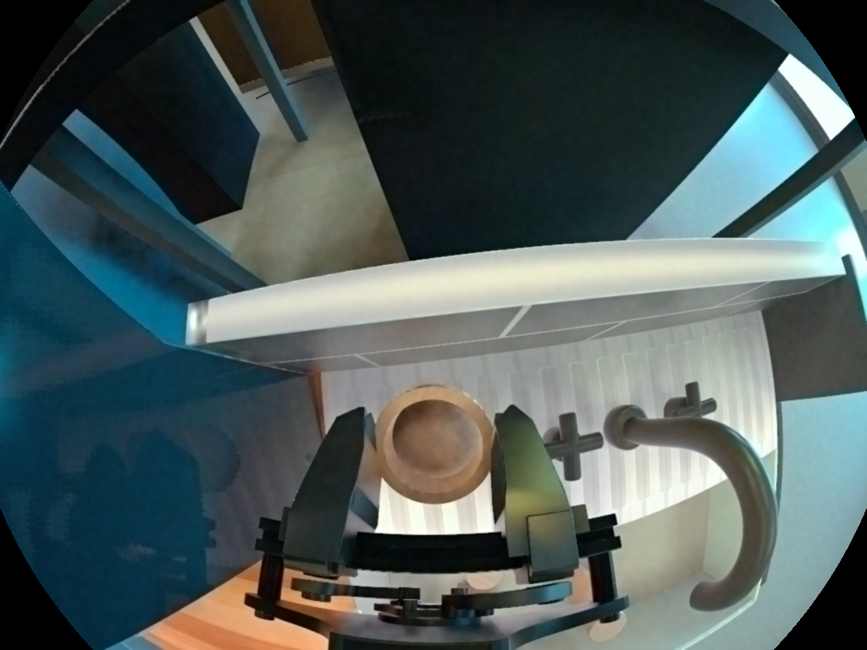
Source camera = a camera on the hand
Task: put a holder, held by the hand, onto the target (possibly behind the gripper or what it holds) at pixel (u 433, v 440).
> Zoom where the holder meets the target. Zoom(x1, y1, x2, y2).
zoom(350, 380, 500, 530)
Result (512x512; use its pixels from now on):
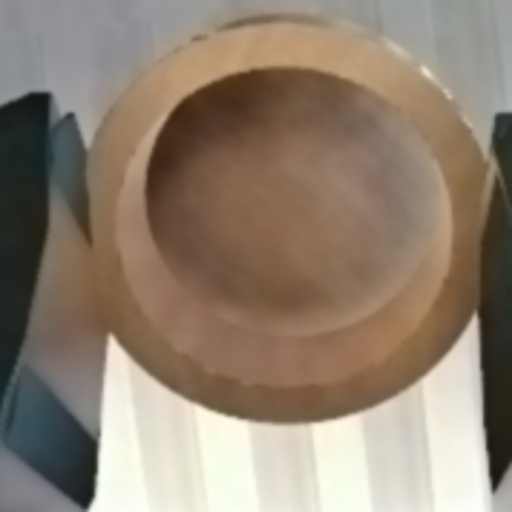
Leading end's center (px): (290, 198)
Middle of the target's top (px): (283, 205)
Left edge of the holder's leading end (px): (106, 193)
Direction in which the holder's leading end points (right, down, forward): [0.05, 0.12, 0.99]
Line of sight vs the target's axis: 8°
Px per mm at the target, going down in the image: 8.6
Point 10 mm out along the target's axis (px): (278, 218)
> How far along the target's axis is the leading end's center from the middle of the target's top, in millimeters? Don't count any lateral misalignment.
Can't tell exactly from nearly end-on: about 0 to 13 mm. A look from the side would help.
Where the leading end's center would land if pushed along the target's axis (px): (292, 192)
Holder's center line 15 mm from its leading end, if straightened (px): (284, 216)
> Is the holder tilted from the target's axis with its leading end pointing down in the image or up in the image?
Up
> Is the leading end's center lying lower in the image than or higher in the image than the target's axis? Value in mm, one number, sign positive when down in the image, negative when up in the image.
-1.5
